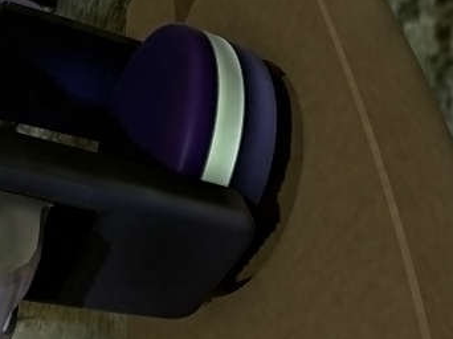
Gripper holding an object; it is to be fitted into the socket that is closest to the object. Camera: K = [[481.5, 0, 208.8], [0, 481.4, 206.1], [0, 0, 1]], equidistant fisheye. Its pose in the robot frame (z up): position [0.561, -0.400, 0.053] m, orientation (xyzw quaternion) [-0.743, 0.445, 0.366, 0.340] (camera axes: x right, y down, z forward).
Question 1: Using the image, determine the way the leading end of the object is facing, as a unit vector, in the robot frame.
[0.00, 0.00, -1.00]
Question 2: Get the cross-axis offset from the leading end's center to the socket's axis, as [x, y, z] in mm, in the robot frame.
[-1.5, -5.8, 0.0]
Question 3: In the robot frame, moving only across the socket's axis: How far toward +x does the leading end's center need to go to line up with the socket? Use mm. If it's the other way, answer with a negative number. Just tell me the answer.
-1.5
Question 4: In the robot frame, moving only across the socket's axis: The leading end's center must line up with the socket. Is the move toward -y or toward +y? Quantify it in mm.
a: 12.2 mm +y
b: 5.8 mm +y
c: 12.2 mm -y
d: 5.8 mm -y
d
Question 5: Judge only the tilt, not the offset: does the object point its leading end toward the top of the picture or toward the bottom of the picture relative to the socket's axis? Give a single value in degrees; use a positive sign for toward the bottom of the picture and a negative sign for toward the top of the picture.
0
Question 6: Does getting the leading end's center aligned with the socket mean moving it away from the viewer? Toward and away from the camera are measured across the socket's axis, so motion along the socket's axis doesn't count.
No
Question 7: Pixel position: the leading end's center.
(206, 155)
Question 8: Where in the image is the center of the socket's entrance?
(220, 174)
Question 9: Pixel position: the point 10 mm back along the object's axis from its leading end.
(155, 142)
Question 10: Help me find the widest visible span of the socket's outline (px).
244 px
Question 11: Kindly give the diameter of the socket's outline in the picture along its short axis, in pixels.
129 px
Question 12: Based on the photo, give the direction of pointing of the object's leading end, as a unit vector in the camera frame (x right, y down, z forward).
[0.85, 0.18, 0.50]
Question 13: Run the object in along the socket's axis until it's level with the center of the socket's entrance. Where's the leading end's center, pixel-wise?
(209, 156)
